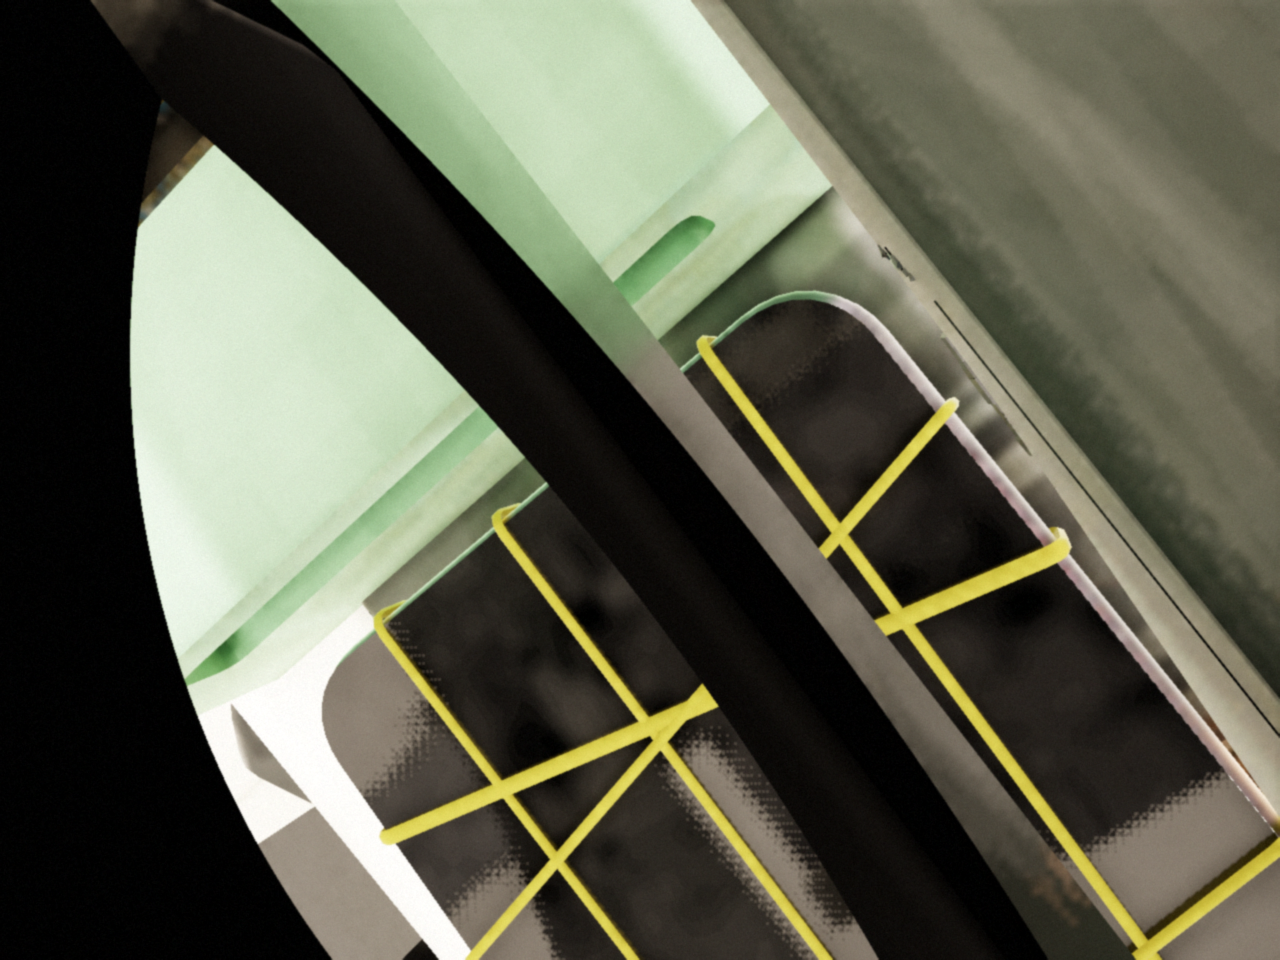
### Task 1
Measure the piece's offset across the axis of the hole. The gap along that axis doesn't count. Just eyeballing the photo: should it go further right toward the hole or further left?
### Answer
It should go further left.
